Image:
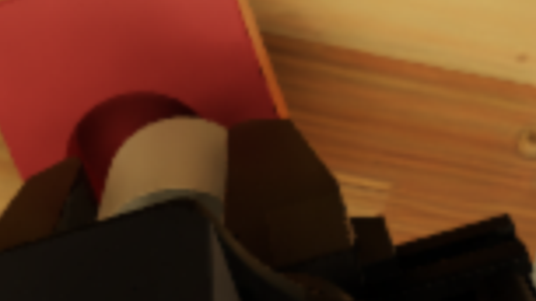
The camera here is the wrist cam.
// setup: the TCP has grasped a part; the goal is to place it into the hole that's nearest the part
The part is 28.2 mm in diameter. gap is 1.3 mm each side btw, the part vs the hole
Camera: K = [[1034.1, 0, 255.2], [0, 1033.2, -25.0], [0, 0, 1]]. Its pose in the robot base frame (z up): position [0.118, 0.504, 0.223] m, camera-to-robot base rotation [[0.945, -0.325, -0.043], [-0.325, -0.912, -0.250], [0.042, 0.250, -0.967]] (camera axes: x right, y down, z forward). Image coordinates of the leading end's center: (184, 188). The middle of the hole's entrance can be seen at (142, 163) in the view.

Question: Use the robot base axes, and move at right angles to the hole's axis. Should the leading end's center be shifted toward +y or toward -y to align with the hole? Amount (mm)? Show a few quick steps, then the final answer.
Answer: Move to the right ≈ -8.5 mm, along [0.90, -0.43, 0.00]
Move away from the viewer ≈ 4.3 mm, along [-0.43, -0.90, 0.00]
y: -8.5 × -0.43 + 4.3 × -0.9 = -0.2 mm
Answer: -y, 0.2 mm

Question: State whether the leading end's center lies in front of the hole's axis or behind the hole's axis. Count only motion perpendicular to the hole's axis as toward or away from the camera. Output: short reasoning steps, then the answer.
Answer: Leading end at (184, 188), hole at (142, 163)
Gap along the axis ≈ 18.0 mm
Pushed straight in, it lands at (186, 147)
Its miss has a component of 20.1 px toward the viewer
Scale that way ≈ 4.63 px/mm
Offset = 20.1 / 4.63 = 4.3 mm
Answer: in front

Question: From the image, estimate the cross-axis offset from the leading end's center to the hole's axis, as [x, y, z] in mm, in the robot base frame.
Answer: [-9.5, -0.3, 0.0]

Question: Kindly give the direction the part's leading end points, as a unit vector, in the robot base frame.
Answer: [0.01, -0.01, -1.00]

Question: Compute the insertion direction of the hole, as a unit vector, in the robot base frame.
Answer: [0.00, 0.00, -1.00]
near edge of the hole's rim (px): (149, 92)
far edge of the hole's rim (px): (135, 233)
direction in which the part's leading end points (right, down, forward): [-0.03, -0.24, 0.97]
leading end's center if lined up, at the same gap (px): (136, 205)
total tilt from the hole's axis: 1°
